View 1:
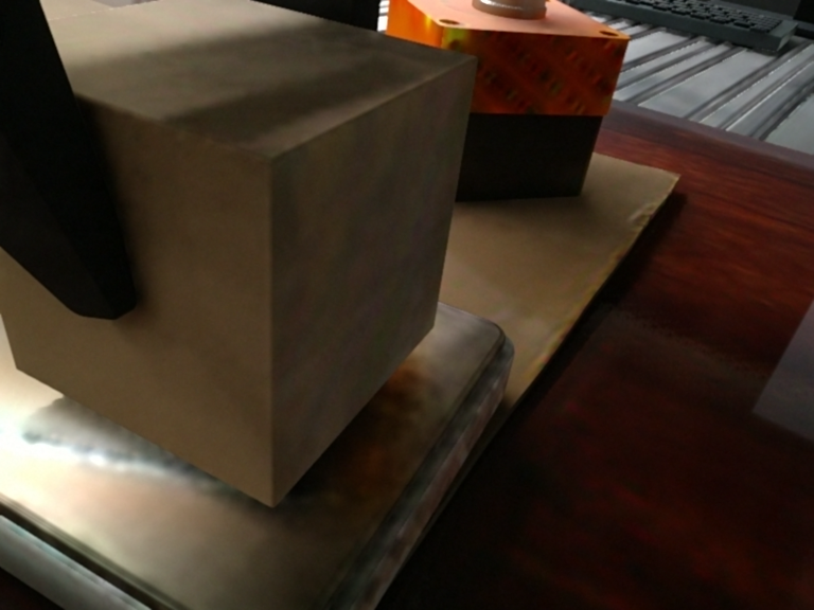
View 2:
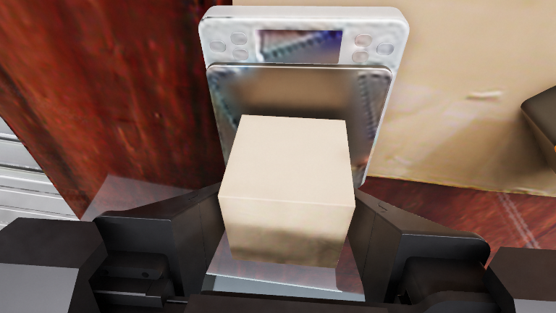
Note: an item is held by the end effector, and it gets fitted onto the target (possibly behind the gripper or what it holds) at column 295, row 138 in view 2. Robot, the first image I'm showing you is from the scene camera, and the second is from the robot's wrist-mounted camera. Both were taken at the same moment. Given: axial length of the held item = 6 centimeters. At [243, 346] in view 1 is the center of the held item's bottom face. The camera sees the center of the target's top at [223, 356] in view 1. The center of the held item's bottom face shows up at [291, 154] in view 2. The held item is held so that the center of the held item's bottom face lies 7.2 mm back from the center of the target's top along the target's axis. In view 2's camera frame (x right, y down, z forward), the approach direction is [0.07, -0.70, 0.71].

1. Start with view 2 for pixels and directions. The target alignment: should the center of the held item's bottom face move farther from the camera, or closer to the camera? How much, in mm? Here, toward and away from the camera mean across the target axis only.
Closer, 7.1 mm
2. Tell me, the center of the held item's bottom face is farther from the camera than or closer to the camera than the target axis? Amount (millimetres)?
Farther, 7.1 mm
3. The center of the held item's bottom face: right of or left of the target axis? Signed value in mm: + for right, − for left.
-2.0
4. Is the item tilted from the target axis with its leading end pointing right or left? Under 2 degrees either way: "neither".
neither
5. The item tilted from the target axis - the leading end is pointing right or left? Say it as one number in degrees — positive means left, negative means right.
-1
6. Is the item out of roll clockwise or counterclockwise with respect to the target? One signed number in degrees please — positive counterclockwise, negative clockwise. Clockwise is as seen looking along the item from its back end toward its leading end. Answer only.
-1
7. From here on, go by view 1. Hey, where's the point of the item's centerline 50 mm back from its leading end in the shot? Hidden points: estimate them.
[235, 109]
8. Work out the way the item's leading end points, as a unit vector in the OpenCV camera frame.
[-0.11, 0.81, 0.57]
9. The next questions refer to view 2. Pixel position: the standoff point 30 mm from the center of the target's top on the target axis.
[293, 173]
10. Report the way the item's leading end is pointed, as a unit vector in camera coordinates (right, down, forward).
[0.09, -0.70, 0.71]
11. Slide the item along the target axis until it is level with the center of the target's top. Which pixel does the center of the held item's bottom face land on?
[291, 146]
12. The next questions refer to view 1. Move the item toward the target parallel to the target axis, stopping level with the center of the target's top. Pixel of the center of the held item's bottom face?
[244, 373]
